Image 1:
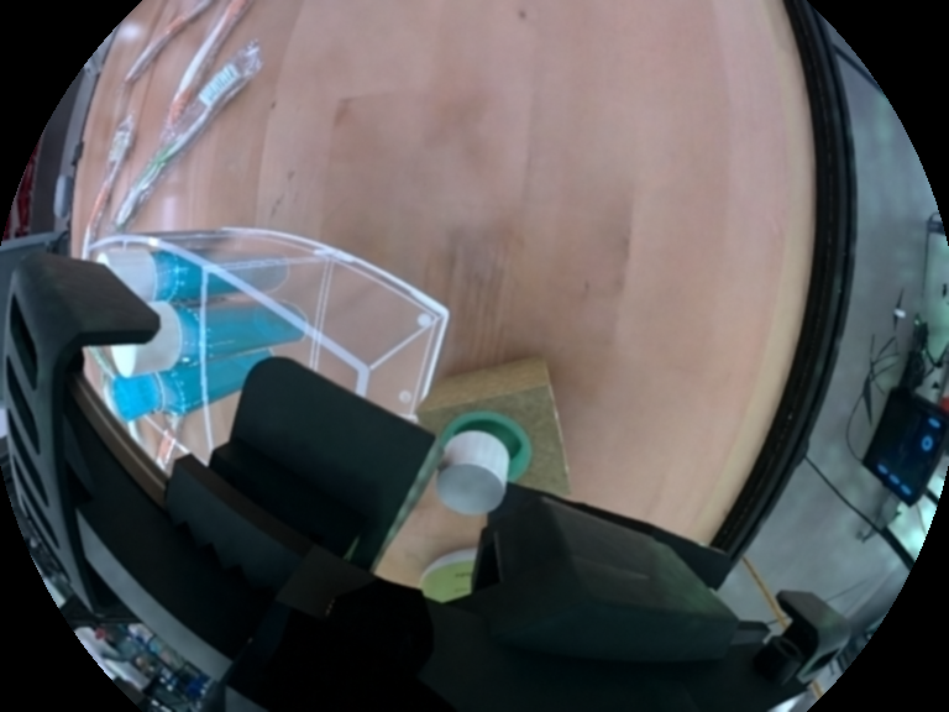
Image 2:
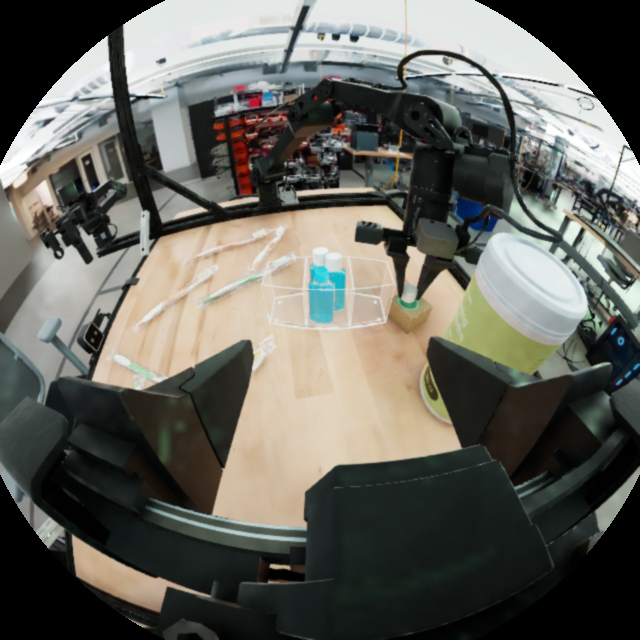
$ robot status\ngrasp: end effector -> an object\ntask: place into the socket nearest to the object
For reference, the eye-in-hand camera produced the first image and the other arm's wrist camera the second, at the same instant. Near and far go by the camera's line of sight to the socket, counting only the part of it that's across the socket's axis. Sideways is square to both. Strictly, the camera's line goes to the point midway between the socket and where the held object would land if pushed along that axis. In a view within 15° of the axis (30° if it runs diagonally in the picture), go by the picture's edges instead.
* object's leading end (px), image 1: [476, 458]
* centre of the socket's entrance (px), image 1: [485, 452]
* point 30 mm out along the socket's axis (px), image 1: [473, 504]
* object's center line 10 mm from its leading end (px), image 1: [472, 475]
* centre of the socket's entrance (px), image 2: [408, 301]
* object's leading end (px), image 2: [407, 297]
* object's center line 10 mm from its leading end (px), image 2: [409, 292]
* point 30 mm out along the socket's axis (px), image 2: [413, 286]
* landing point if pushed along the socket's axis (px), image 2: [406, 301]
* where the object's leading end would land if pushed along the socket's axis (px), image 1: [478, 447]
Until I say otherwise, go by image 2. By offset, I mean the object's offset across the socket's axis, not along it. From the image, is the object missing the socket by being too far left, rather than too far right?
Yes
